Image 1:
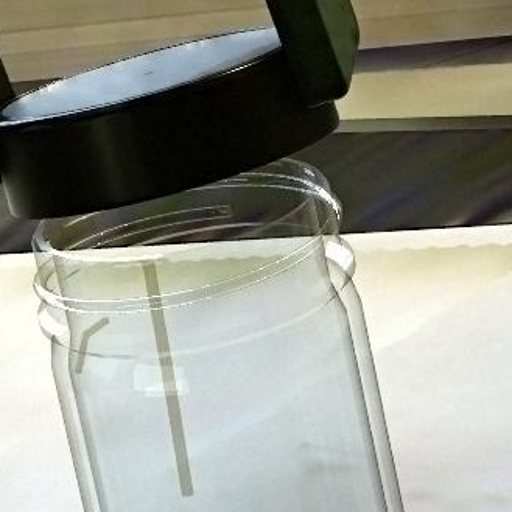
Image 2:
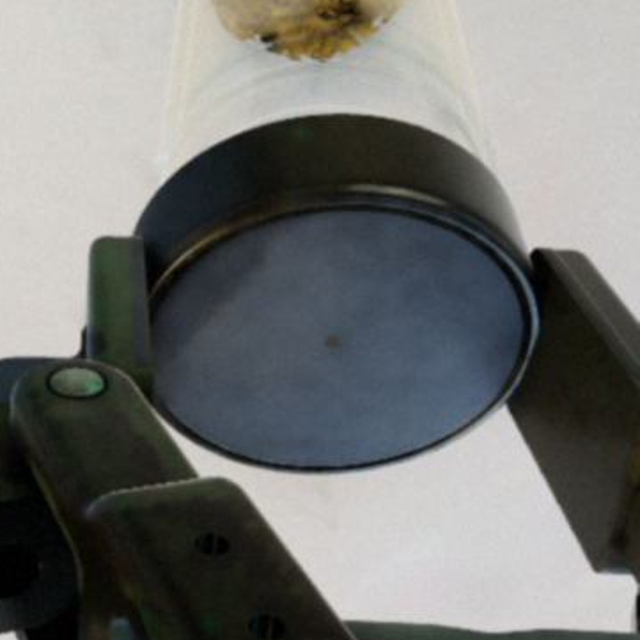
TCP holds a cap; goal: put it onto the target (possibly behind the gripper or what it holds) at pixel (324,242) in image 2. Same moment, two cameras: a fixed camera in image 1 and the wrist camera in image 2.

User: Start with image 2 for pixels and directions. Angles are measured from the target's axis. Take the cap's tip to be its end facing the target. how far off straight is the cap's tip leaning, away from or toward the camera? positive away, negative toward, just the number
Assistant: -8°
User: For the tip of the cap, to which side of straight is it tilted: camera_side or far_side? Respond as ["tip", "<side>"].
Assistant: ["tip", "camera_side"]
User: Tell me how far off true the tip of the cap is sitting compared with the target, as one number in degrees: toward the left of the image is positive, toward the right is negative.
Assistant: 5°
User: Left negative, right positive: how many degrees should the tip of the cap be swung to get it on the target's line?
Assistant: 5°
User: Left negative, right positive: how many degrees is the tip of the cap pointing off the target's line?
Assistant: -5°
